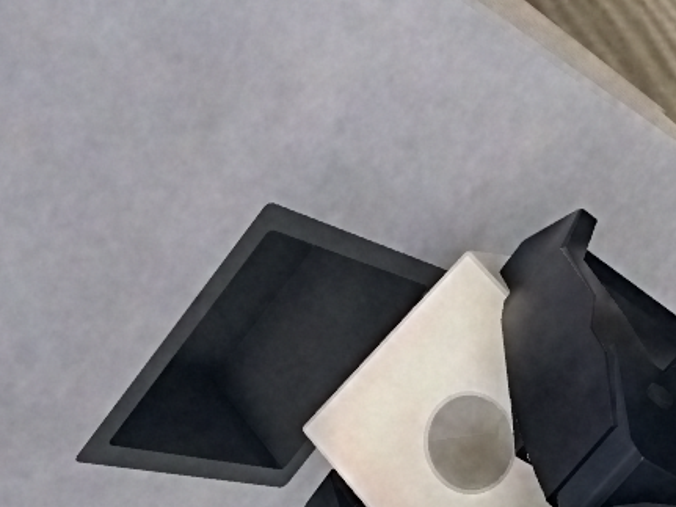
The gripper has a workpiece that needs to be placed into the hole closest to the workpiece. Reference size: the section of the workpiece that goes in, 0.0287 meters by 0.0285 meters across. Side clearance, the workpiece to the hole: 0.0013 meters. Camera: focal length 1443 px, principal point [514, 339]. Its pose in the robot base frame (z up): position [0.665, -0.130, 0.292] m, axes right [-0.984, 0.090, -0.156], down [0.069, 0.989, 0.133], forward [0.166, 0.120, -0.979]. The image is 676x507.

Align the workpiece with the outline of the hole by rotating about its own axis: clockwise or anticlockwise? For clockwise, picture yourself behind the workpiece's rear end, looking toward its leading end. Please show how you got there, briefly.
Across its leading end, its midline runs from [363, 422] to [518, 251]
Matched to the hole, that would run from [360, 422] to [520, 251]
So it's rolled about 3° anticlockwise
Final answer: clockwise

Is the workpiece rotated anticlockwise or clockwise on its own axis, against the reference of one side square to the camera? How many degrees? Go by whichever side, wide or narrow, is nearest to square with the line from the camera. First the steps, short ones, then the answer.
Across its leading end, its midline runs from [363, 422] to [518, 251]
Square to the camera, that would run from [346, 419] to [530, 258]
So it's rolled about 20° anticlockwise
Final answer: 20° anticlockwise

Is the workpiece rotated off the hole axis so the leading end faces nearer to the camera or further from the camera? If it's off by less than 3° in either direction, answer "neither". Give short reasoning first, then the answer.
If it were straight, the workpiece would be seen about 59° from end-on
It's seen about 71° from end-on
Its rear end leans 71 - 59 = 12° further from the camera, so its leading end points nearer to the camera
Final answer: nearer

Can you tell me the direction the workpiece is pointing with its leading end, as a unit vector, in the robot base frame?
[0.63, -0.73, -0.28]

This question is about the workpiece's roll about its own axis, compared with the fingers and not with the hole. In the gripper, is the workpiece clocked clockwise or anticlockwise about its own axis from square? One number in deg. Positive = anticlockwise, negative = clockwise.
-8

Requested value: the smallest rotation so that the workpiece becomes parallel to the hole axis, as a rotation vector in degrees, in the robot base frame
[9, 7, 4]

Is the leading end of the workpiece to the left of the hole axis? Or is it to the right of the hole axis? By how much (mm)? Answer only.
16.0 mm right

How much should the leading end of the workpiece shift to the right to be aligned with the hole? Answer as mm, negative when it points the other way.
-16.0

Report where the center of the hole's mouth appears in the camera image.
[277, 361]

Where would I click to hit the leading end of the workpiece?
[438, 339]

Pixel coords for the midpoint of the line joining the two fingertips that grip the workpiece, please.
[511, 406]

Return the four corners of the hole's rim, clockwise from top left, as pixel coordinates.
[269, 228], [429, 286], [283, 470], [106, 444]

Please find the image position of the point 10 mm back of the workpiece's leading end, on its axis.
[493, 401]

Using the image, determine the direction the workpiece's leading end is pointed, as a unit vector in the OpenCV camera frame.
[-0.64, -0.71, 0.29]

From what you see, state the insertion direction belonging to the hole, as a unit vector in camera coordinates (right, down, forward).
[-0.61, -0.63, 0.48]

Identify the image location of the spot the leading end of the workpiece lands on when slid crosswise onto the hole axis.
[330, 426]

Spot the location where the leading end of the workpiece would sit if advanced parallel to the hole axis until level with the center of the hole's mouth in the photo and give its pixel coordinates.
[382, 277]
